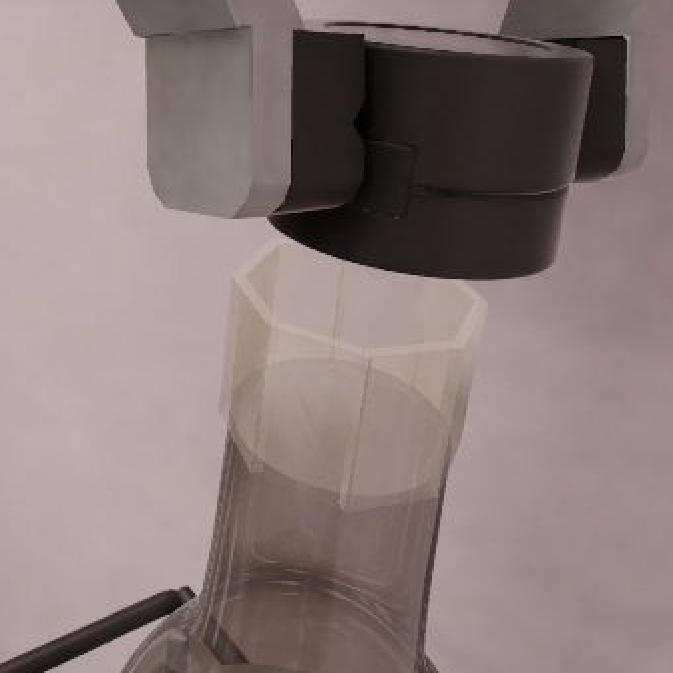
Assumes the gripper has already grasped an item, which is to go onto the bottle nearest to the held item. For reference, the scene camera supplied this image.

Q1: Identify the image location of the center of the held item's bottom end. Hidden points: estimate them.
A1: (404, 230)
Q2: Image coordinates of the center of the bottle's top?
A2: (358, 288)
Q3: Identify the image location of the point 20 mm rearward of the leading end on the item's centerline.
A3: (429, 62)
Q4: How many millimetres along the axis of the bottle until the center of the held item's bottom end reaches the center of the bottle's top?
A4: 6.2 mm
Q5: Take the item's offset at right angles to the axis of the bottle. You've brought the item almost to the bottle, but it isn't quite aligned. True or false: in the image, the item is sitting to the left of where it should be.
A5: False
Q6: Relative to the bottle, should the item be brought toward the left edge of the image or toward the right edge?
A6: It should be brought toward the left edge.
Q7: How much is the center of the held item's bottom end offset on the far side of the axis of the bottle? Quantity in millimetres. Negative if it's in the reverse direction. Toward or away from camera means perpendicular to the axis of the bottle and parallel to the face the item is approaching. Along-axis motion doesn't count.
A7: +4.6
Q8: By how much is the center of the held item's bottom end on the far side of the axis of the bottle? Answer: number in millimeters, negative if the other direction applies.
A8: +4.6
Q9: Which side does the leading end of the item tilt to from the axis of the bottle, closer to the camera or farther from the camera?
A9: Closer
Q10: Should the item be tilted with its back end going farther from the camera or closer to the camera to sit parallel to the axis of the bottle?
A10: Closer
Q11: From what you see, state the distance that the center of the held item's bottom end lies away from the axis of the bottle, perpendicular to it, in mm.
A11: 6.2 mm
